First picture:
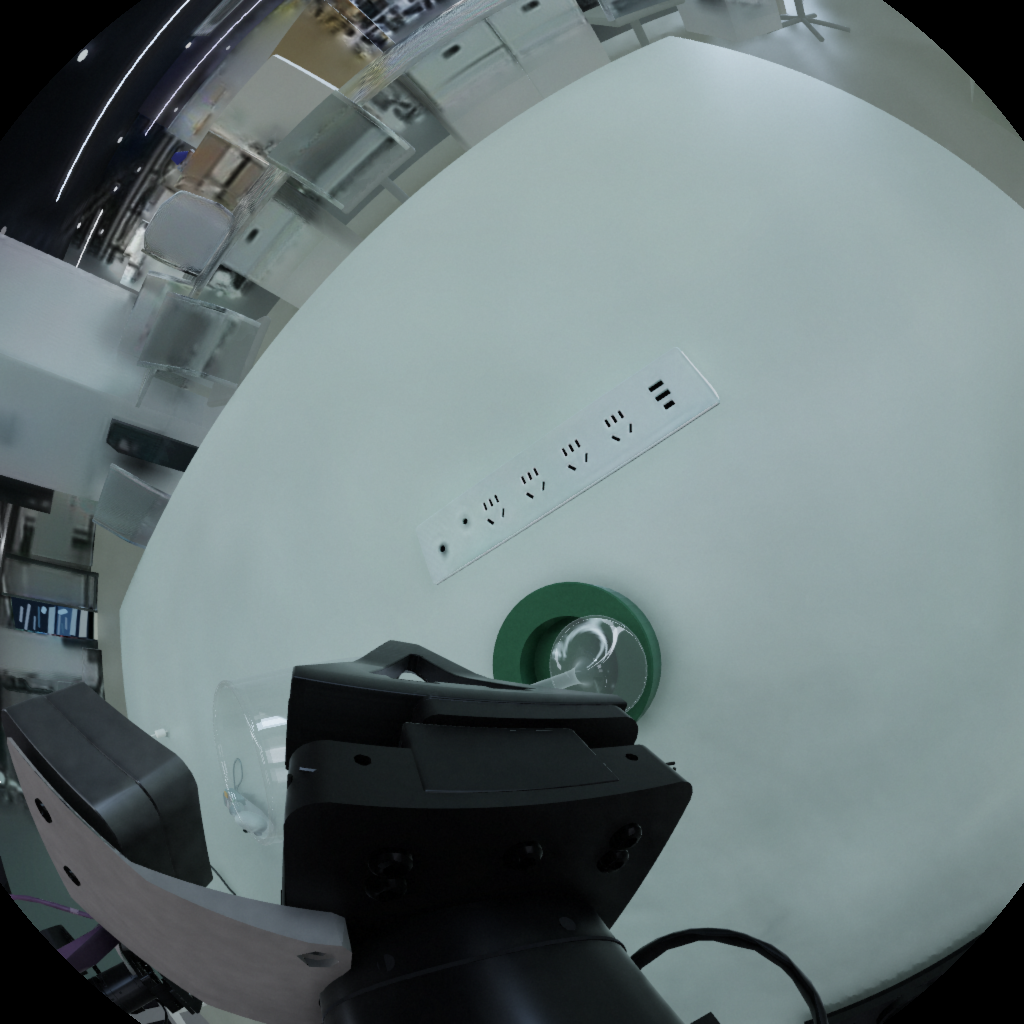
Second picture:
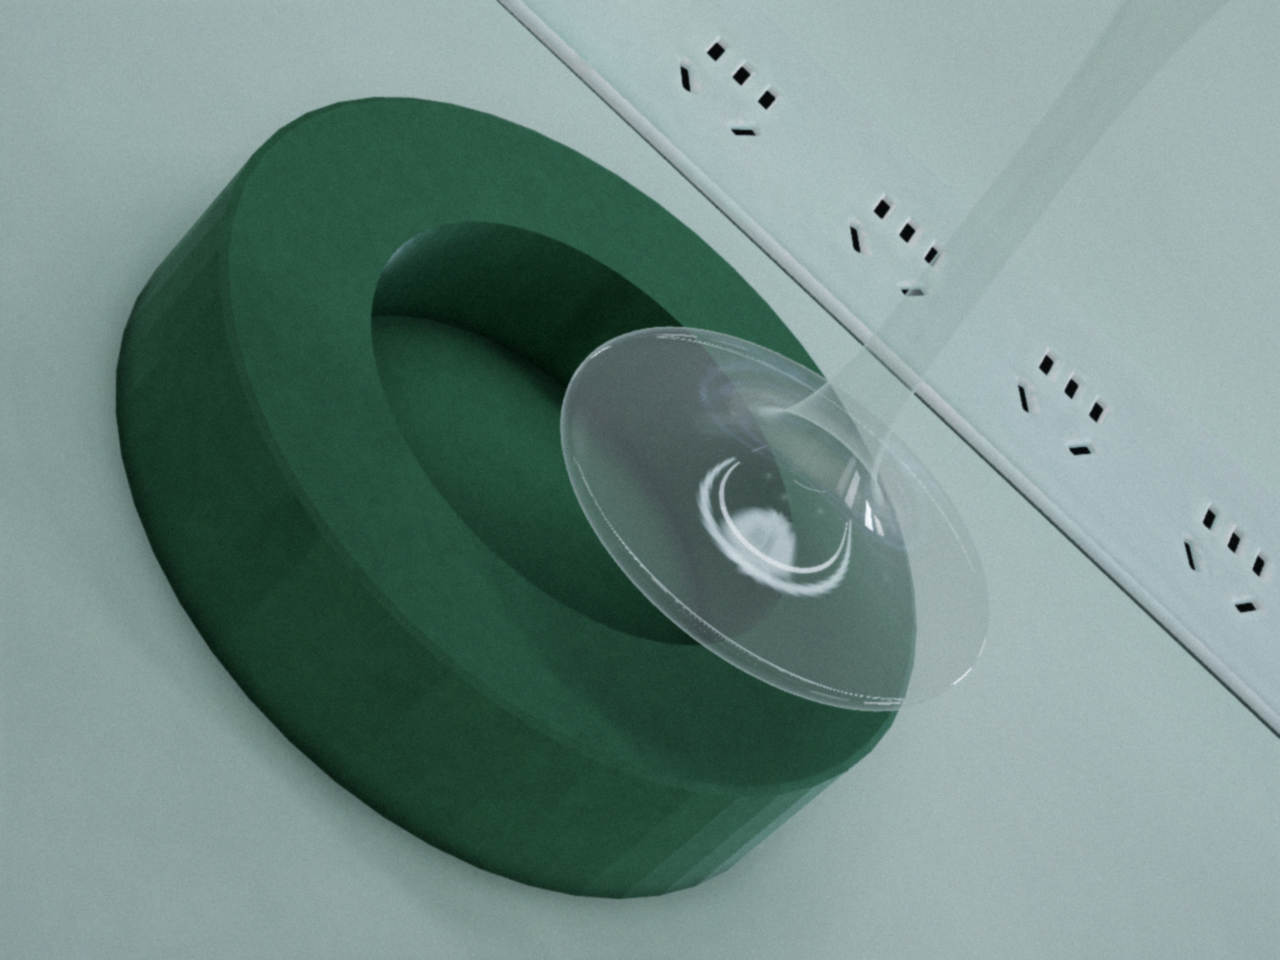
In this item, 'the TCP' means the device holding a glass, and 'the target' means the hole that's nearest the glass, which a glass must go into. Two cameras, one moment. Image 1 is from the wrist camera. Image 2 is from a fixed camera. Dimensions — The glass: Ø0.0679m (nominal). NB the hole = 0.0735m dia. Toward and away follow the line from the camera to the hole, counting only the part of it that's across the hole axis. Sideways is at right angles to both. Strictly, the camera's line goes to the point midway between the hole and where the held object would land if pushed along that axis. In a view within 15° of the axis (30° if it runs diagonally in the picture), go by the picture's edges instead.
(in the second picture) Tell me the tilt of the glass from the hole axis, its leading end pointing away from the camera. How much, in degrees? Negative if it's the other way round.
1
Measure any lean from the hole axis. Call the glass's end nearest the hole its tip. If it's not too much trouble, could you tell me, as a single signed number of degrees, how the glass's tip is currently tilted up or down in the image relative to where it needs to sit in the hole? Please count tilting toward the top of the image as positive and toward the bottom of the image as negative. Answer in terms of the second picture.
-8°
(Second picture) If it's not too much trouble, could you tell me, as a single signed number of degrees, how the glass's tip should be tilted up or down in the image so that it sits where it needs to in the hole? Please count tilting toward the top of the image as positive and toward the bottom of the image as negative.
+8°
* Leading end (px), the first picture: (597, 668)
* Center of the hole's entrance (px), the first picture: (566, 668)
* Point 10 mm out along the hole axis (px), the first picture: (560, 670)
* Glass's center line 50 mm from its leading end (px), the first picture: (555, 683)
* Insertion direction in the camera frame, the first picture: [0.50, 0.20, 0.84]
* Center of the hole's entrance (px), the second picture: (589, 427)
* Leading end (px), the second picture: (773, 520)
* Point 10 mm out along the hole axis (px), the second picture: (631, 385)
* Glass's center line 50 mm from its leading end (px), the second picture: (972, 266)
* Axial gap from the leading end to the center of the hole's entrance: 15.7 mm
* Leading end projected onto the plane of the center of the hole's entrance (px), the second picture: (704, 584)
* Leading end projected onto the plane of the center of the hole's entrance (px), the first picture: (605, 665)
